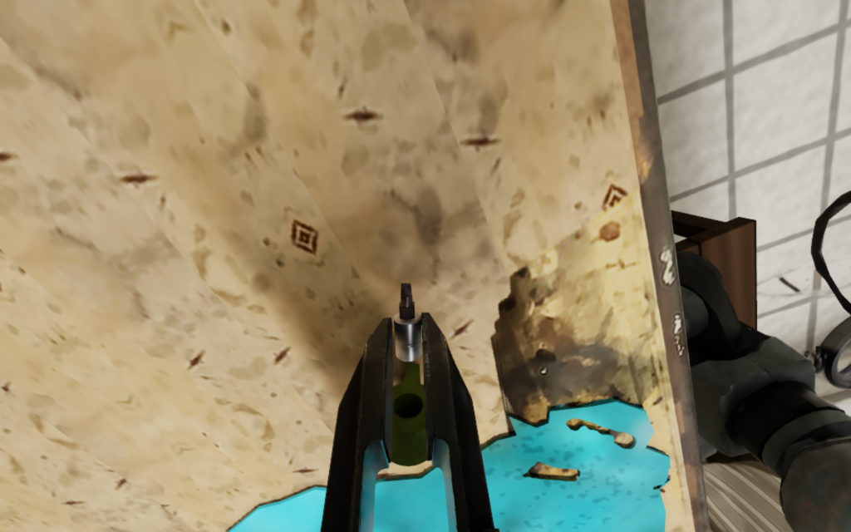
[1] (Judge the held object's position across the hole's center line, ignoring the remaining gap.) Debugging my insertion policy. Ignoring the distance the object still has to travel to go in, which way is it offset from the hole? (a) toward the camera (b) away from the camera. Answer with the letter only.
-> a
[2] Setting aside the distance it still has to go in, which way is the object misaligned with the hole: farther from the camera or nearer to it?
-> Nearer
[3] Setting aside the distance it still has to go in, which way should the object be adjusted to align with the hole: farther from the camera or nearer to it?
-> Farther
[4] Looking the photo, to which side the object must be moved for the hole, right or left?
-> Left
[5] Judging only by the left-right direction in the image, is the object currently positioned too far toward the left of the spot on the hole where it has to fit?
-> No
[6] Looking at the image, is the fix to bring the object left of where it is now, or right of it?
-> The fix is to bring it left.
